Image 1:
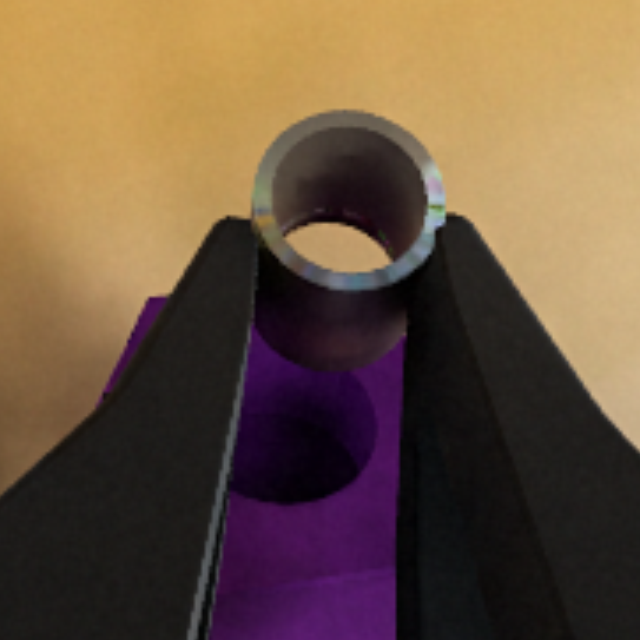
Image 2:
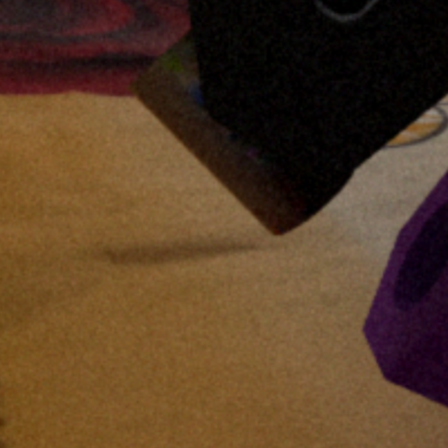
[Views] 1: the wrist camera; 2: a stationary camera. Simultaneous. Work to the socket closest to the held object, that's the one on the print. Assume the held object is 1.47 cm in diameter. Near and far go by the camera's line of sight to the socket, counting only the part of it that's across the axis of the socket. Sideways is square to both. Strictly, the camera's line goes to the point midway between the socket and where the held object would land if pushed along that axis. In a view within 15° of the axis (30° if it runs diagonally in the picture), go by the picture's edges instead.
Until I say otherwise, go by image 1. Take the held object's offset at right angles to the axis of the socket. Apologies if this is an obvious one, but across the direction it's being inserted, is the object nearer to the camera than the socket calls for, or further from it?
further

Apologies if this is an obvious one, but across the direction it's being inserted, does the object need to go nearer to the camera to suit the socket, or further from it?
nearer

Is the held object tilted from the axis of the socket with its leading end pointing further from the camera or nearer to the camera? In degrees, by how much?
Further, 20.8 degrees

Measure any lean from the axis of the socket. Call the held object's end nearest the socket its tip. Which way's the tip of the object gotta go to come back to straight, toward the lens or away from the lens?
Toward
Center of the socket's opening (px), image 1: (280, 420)
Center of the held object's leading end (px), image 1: (329, 288)
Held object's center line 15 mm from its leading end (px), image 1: (343, 222)
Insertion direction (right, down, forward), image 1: [-0.06, 0.77, 0.63]
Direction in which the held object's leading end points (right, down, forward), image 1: [-0.02, 0.50, 0.87]
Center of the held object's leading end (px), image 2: (313, 196)
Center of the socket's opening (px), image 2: (426, 255)
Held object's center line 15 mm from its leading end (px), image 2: (217, 87)
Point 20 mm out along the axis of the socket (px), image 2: (289, 171)
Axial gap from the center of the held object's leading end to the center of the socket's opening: 0.0160 m
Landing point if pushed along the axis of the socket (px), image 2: (416, 258)
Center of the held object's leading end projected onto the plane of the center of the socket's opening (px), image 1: (312, 403)

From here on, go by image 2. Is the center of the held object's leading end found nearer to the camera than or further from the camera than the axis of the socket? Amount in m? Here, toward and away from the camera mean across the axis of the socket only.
Further, 0.0034 m

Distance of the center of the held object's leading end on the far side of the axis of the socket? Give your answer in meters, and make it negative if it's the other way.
0.0034
